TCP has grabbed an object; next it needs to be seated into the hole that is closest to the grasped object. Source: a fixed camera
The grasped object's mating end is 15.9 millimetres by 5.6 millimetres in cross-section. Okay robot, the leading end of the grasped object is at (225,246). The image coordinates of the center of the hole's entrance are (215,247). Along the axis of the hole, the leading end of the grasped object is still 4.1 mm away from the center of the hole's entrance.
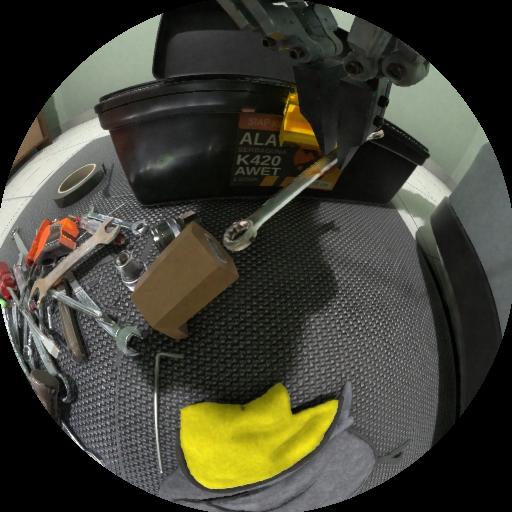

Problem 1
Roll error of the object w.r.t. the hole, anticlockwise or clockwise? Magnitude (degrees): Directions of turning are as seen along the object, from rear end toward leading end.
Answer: clockwise, 20.6°

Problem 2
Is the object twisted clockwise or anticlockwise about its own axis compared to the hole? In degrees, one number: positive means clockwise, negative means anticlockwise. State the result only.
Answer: +20.6

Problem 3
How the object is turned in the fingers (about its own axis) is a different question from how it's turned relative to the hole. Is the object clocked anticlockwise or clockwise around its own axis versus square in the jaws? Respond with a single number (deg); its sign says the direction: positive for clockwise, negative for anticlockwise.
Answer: +30.6

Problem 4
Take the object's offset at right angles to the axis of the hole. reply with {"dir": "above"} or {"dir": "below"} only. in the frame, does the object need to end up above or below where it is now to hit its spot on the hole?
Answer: {"dir": "above"}

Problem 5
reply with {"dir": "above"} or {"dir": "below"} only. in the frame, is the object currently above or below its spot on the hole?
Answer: {"dir": "below"}

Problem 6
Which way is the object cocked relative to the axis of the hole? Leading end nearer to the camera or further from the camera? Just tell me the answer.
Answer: nearer
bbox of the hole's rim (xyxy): [205, 234, 225, 262]
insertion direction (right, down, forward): [-0.76, 0.65, 0.08]
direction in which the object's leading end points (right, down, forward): [-0.75, 0.66, -0.06]
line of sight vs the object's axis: 88.0°
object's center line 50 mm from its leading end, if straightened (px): (310,176)
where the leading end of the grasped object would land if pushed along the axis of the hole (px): (218,252)
